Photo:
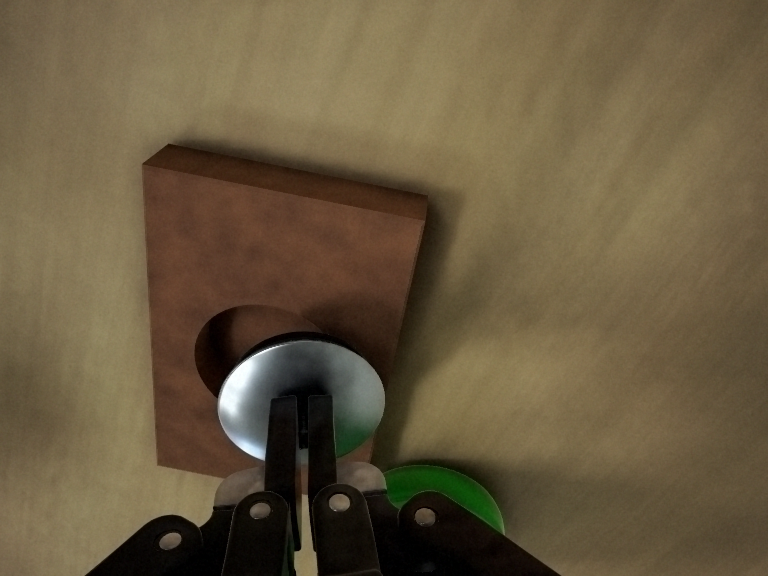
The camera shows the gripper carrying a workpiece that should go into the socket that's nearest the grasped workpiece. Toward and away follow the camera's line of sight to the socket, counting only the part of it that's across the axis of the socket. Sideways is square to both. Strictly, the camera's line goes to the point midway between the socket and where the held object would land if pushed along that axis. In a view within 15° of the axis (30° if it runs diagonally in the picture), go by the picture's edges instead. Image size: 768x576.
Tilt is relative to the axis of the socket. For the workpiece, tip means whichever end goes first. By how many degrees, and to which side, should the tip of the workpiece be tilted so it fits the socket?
13° to the right
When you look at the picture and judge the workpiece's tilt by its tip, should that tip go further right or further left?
The tip should go further right.
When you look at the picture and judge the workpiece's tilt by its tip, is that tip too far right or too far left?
The tip is too far left.
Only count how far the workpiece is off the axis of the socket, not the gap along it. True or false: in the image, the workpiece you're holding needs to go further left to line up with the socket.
True
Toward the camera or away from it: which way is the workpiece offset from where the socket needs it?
Toward
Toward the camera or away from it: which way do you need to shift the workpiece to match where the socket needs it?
Away
